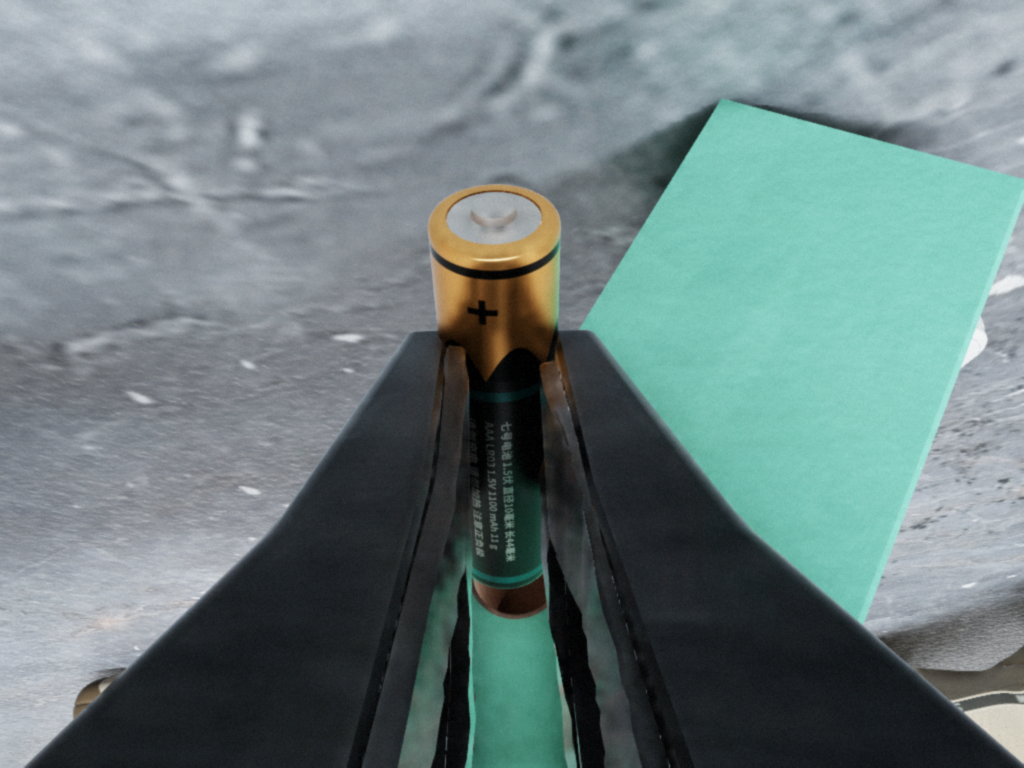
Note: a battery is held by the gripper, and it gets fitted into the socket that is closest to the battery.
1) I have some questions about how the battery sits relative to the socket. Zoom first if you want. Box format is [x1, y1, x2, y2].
[240, 230, 740, 730]
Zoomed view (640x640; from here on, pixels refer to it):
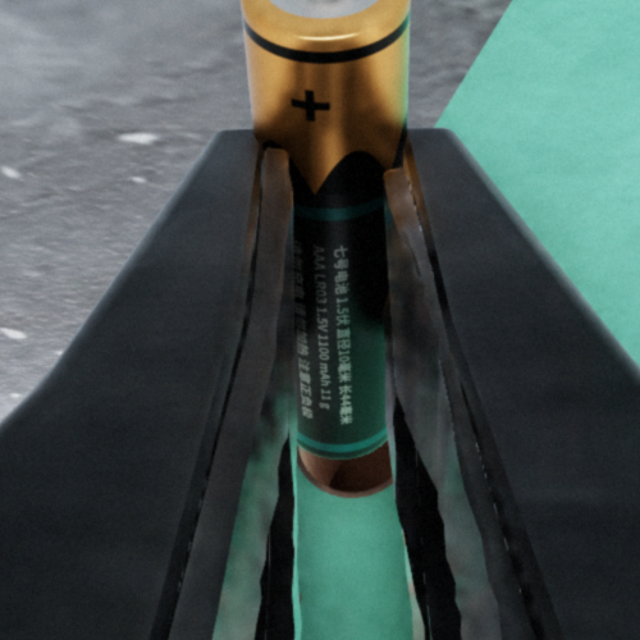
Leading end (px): (340, 413)
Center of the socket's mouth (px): (354, 436)
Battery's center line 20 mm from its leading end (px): (334, 254)
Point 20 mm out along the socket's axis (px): (323, 351)
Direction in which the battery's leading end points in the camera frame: [0.02, 0.72, 0.69]

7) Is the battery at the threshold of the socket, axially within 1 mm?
No
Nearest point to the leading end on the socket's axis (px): (338, 392)
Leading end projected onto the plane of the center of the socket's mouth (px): (356, 455)
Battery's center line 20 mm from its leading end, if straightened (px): (303, 313)

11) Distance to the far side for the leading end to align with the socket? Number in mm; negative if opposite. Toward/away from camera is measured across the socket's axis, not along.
1.9

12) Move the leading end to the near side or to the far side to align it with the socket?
Far side

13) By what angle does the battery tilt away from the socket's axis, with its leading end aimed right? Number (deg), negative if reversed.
-11

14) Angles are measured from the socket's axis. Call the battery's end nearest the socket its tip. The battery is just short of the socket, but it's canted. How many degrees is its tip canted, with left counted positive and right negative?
+11°

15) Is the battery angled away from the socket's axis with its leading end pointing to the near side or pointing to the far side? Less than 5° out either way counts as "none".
Near side

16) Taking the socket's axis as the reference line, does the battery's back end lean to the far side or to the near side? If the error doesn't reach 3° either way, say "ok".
Far side
